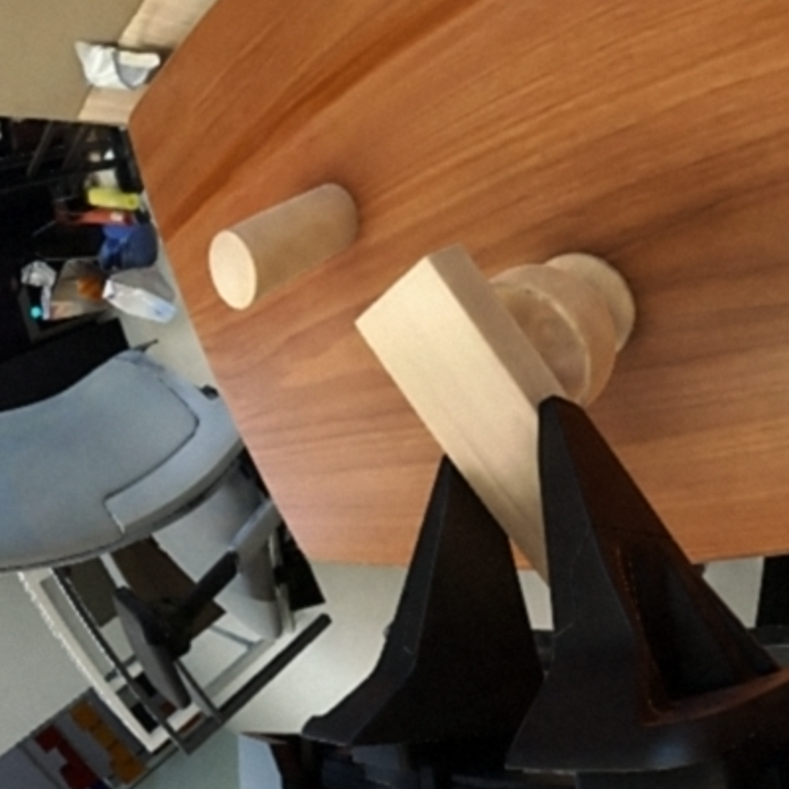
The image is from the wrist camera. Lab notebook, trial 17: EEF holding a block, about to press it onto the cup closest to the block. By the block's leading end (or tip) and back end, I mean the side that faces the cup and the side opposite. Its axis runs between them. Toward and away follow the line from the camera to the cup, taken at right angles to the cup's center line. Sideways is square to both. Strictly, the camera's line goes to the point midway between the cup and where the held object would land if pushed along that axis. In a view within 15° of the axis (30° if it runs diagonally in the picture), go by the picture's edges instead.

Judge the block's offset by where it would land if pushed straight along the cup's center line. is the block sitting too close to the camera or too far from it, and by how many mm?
too close to the camera, 4.0 mm
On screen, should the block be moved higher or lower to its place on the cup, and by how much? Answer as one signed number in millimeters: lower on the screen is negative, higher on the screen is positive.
+14.4 mm
